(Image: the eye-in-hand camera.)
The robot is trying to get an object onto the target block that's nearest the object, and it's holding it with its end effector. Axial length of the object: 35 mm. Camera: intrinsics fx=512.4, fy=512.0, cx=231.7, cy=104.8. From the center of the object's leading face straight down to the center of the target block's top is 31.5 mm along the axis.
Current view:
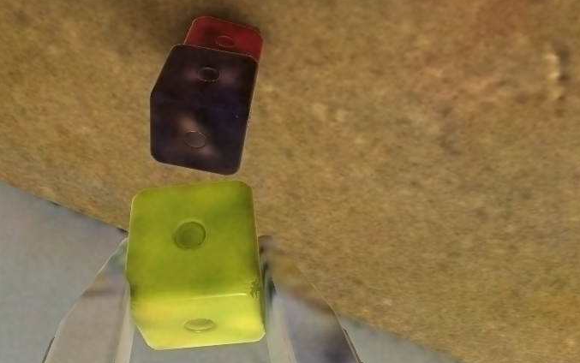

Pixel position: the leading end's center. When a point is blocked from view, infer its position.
(198, 212)

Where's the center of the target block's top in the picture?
(194, 140)

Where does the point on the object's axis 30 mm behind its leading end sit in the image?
(199, 306)

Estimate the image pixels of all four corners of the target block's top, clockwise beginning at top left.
(149, 96), (246, 115), (235, 179), (149, 163)

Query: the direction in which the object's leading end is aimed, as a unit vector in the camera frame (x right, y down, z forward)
[-0.05, -0.72, 0.70]

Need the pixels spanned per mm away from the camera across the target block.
1.9

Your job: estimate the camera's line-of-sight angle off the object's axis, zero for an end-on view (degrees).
58°

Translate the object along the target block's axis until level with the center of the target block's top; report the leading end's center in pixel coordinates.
(217, 143)

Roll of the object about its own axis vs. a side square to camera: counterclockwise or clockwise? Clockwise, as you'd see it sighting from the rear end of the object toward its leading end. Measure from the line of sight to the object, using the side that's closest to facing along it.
Counterclockwise

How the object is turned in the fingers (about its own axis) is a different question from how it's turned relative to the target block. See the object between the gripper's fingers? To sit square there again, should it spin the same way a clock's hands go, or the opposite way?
It should spin the same way as a clock's hands, by 9°.

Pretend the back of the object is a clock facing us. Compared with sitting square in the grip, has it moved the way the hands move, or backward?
It has moved backward, 9°.

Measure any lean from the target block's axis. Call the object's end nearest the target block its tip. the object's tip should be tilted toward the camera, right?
no

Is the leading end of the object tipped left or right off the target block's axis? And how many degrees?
Left, 13°

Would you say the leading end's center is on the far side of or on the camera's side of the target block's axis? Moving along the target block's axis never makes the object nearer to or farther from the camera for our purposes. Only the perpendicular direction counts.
Camera's side

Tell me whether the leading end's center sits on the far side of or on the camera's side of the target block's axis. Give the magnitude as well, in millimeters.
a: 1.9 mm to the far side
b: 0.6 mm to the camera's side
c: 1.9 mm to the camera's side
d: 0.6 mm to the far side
c

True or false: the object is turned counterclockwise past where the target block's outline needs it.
True

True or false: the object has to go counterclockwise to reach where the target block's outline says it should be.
False.

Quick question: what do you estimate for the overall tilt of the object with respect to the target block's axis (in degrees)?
13°
